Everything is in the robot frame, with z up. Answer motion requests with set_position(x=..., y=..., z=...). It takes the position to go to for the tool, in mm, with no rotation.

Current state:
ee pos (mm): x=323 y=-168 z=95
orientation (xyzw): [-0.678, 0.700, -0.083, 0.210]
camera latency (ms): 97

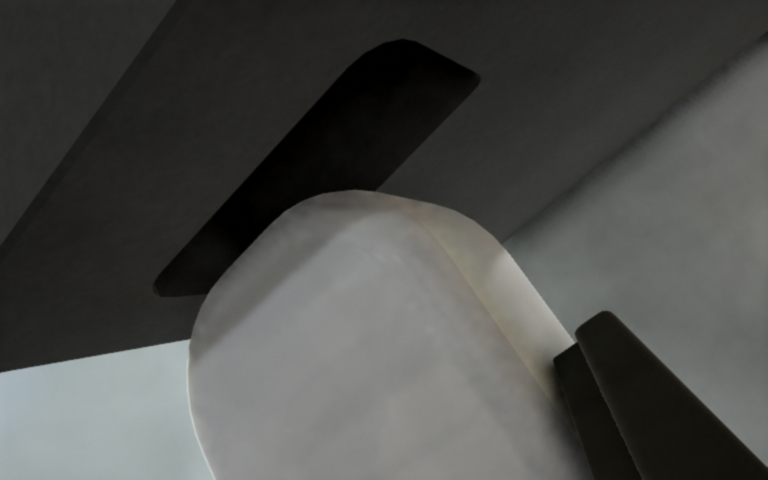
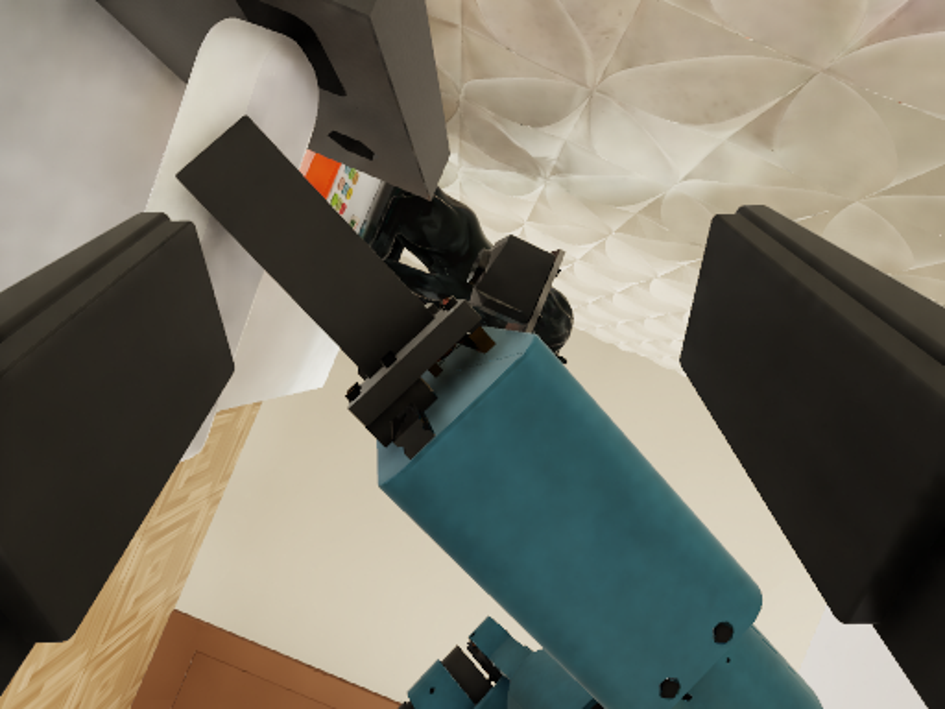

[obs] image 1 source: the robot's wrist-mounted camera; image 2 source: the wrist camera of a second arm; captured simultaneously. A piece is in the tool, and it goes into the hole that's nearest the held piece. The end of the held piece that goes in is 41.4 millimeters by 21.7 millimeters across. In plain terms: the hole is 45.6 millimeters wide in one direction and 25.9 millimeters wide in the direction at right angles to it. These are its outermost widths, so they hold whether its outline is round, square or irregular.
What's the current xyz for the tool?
x=323 y=-168 z=95

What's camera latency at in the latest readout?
97 ms
